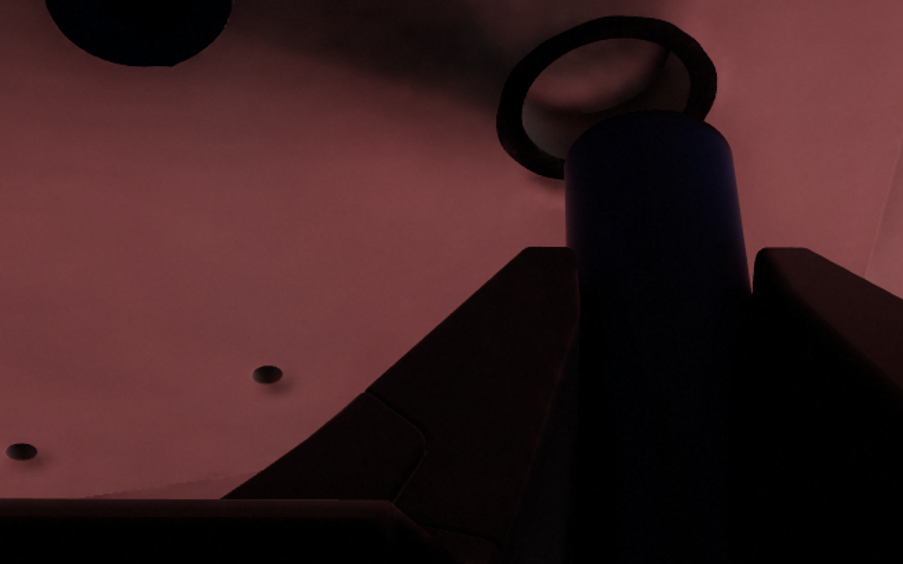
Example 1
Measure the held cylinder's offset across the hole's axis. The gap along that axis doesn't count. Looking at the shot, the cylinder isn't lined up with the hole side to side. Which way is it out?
Right

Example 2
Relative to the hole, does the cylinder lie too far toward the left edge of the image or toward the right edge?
It lies too far toward the right edge.

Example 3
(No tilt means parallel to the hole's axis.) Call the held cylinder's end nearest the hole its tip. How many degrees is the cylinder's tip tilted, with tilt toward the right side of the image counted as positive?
11°

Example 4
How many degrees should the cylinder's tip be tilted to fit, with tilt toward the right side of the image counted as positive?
-11°
